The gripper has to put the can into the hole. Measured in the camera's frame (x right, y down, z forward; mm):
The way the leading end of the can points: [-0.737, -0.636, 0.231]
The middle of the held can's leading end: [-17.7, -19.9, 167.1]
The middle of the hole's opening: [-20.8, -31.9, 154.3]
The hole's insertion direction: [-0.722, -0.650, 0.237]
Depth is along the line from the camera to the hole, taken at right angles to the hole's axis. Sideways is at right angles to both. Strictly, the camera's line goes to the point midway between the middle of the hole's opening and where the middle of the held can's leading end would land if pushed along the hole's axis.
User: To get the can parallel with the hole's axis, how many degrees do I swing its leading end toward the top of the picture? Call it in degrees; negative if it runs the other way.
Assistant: 1
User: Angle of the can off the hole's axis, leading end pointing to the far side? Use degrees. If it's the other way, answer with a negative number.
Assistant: 0
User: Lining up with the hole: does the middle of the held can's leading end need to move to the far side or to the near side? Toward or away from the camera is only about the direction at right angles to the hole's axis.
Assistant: Near side
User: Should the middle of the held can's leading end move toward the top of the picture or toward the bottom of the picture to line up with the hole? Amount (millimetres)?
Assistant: Up, 7.6 mm
